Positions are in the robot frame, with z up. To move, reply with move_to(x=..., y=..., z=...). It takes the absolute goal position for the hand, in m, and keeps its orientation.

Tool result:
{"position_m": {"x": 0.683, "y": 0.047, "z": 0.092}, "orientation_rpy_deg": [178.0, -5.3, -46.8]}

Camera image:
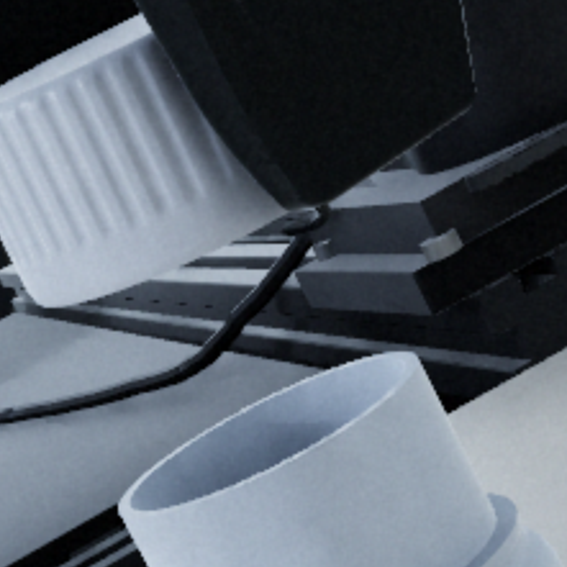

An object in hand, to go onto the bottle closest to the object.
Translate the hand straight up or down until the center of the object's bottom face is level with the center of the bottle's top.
move_to(x=0.683, y=0.047, z=0.072)
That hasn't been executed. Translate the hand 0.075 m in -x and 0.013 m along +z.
move_to(x=0.608, y=0.047, z=0.105)
